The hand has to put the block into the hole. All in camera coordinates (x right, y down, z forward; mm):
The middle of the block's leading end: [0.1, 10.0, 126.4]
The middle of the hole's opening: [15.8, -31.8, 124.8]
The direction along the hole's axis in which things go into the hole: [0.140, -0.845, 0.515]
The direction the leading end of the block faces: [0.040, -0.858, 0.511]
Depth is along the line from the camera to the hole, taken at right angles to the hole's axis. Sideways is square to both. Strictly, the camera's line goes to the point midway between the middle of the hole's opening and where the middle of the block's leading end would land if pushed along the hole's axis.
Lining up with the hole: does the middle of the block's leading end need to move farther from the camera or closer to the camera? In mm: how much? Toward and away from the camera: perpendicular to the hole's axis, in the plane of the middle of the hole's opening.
closer, 23.4 mm
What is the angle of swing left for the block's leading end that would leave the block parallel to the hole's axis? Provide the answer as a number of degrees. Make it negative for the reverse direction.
-6
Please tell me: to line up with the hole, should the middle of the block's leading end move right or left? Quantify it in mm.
right, 10.1 mm
